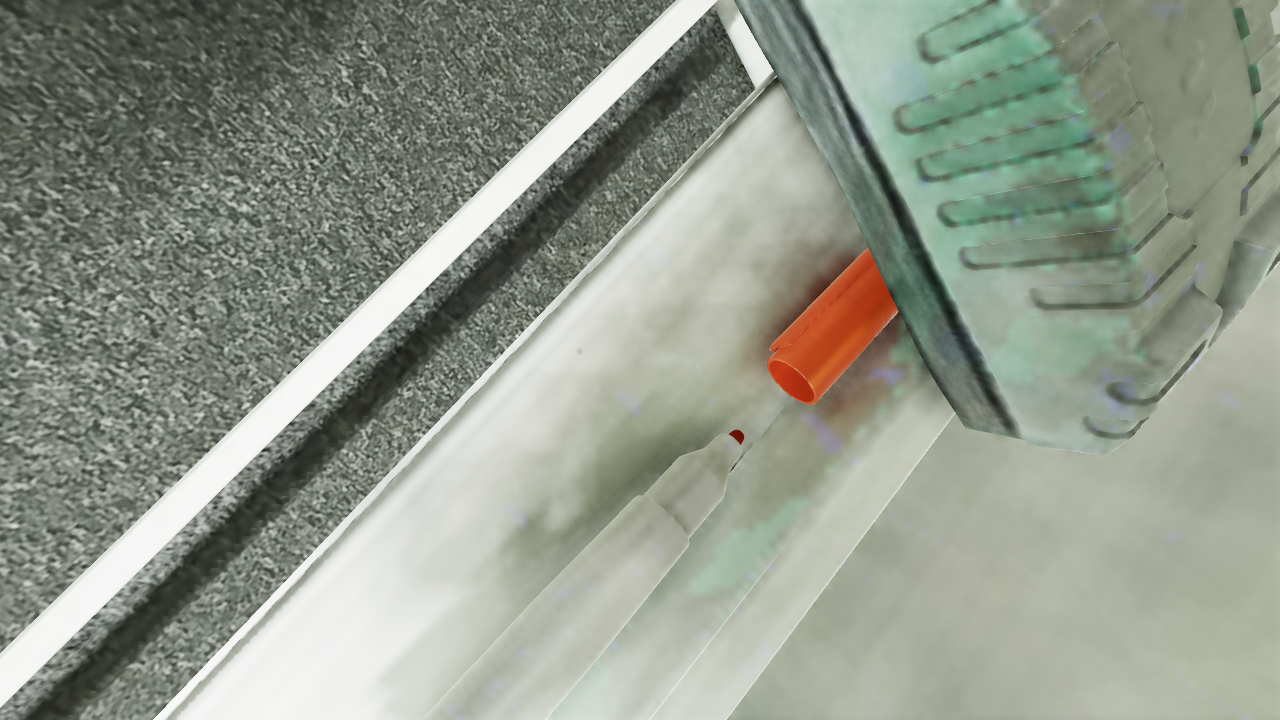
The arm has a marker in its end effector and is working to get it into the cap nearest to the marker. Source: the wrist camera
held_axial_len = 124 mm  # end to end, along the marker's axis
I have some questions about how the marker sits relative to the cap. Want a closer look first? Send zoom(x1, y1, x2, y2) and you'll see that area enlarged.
zoom(590, 310, 830, 550)
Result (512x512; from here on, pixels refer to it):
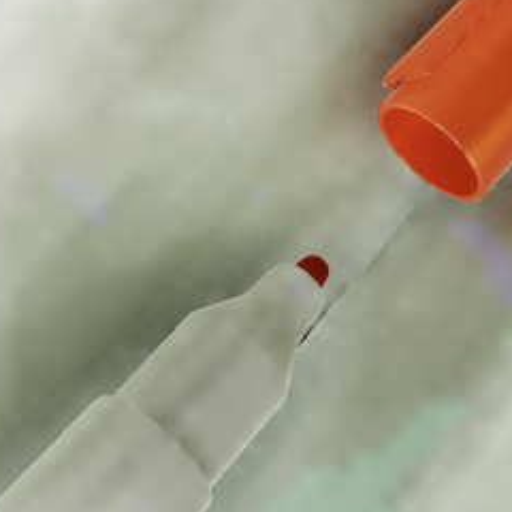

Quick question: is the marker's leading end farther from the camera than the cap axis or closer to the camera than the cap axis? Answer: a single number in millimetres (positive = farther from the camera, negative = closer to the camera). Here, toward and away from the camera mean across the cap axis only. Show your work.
Leading end at [321, 261], cap at [429, 152]
Gap along the axis ≈ 18.8 mm
Pushed straight in, it lands at [427, 151]
Its miss has a component of 1.1 px farther from the camera
Scale that way ≈ 3.37 px/mm
Offset = 1.1 / 3.37 = 0.3 mm
Answer: 0.3

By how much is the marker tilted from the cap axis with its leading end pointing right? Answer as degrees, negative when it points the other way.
-2

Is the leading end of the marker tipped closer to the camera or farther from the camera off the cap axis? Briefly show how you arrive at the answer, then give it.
If it were straight, the marker would be seen about 73° from end-on
It's seen about 62° from end-on
Its back end leans 73 - 62 = 11° closer to the camera, so its leading end points farther from the camera
Answer: farther

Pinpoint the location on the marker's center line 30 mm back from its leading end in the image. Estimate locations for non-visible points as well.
[153, 450]

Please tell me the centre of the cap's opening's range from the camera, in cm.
16.9 cm

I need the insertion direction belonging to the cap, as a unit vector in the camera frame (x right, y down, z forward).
[0.70, -0.66, 0.26]

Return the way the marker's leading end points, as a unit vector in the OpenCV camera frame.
[0.66, -0.61, 0.44]

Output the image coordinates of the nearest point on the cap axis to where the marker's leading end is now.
[324, 262]
